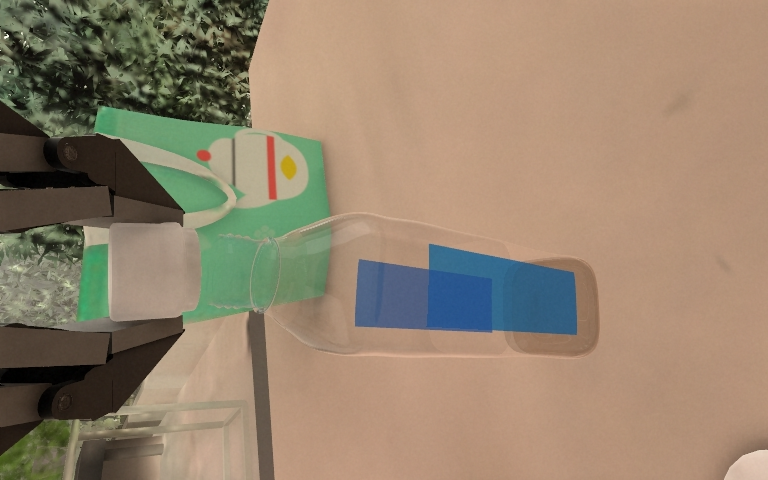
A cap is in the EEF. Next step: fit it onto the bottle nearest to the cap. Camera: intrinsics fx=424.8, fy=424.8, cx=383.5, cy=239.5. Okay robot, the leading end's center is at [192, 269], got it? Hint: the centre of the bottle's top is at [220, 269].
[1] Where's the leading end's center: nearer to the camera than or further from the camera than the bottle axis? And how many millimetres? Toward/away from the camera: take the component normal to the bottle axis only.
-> further, 3 mm
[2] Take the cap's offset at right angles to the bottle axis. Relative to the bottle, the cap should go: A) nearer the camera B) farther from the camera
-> A
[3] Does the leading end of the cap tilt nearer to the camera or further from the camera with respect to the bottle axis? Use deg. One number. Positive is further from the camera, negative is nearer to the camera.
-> 0
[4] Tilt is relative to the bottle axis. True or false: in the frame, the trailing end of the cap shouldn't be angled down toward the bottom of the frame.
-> True
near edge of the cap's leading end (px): [201, 270]
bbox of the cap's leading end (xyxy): [185, 227, 201, 310]
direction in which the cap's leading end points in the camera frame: [0.82, 0.00, 0.57]
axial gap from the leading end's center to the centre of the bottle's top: 9 mm
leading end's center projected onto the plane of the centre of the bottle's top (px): [218, 271]
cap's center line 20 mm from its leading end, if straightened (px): [127, 261]
